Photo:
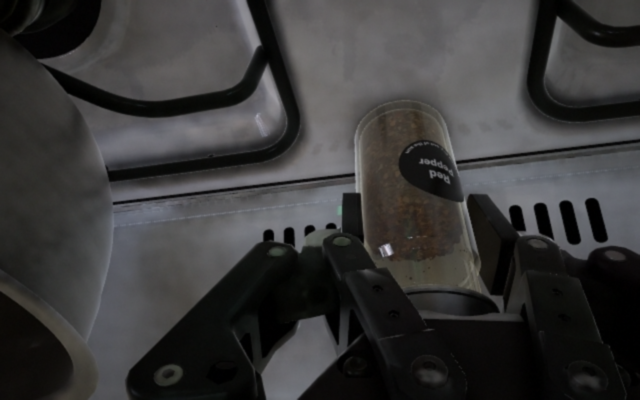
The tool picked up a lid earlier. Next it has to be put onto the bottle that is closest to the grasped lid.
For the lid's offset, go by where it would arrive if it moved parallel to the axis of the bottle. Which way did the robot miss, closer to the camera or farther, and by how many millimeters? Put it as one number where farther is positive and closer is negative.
-1.8 mm
